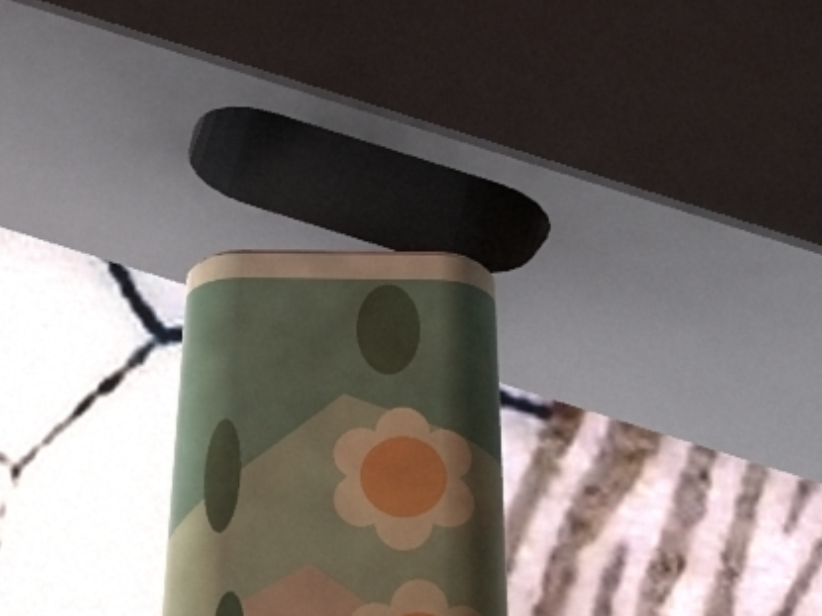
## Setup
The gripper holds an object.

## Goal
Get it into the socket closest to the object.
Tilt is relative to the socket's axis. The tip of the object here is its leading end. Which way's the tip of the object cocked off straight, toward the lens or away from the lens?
Away
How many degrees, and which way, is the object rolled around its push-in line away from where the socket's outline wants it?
12° counterclockwise.
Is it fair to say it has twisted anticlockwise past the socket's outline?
Yes
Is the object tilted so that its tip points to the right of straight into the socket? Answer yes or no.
no
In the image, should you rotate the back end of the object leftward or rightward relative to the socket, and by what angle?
Leftward, 13°
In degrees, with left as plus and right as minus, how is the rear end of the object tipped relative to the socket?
-13°
